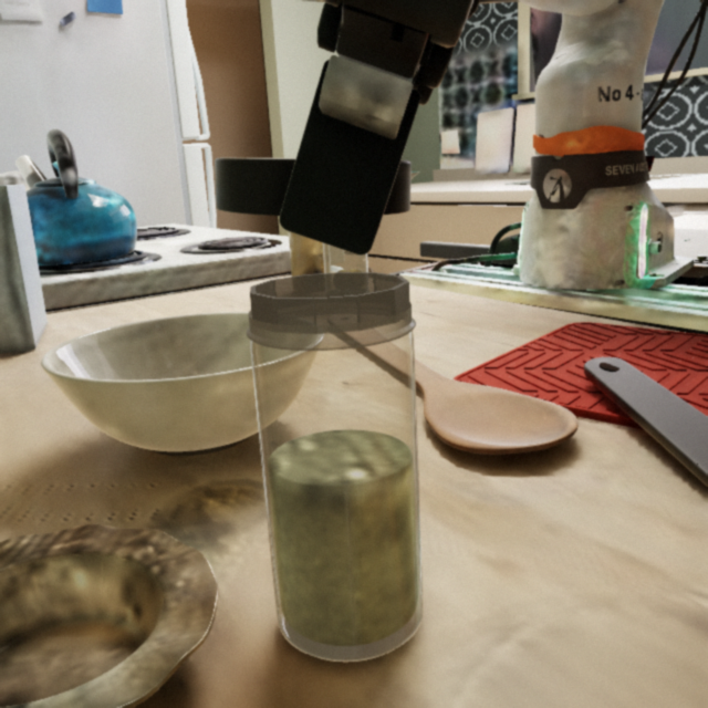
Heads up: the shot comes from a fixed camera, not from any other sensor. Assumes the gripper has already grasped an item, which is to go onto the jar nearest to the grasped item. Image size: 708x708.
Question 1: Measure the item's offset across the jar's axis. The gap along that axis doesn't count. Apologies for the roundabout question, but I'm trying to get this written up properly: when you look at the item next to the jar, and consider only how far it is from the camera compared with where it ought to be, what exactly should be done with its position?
Move it farther from the camera
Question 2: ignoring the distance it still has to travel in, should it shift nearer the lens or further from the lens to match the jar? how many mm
further from the lens, 3.7 mm
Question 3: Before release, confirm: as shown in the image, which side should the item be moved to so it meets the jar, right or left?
Right
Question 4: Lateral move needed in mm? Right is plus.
2.5 mm
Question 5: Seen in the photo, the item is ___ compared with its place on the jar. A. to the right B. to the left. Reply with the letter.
B
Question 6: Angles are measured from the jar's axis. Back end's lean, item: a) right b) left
a
